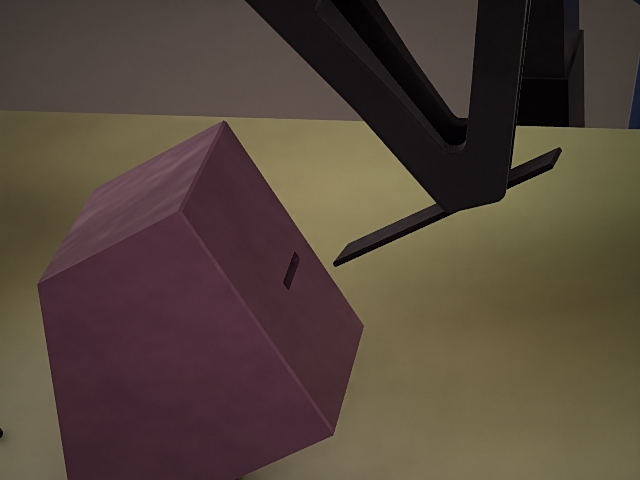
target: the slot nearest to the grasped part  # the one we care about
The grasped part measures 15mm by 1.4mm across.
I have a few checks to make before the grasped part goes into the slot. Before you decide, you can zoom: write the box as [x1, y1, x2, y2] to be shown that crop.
[270, 130, 500, 360]
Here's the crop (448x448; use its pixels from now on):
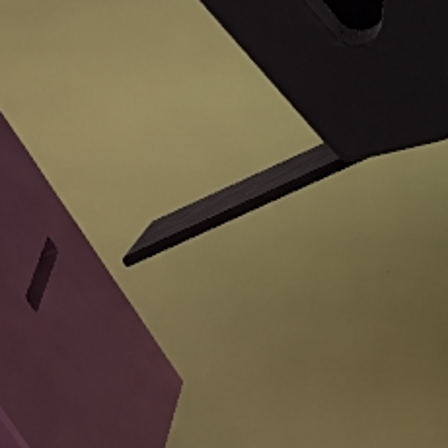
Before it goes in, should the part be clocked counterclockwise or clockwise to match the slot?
counterclockwise
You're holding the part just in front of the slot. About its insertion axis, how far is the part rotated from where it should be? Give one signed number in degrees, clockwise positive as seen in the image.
+11°
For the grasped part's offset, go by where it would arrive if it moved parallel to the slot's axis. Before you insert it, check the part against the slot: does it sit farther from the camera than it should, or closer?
Farther
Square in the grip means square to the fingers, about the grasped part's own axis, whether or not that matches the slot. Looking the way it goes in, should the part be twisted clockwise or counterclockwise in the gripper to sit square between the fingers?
It should be twisted counterclockwise in the gripper.
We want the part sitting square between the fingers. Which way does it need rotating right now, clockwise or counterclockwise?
It needs rotating counterclockwise, by 6°.
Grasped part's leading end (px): (138, 244)
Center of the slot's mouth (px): (42, 273)
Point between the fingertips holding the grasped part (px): (405, 123)
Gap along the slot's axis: 8.6 mm
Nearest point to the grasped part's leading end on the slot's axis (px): (101, 244)
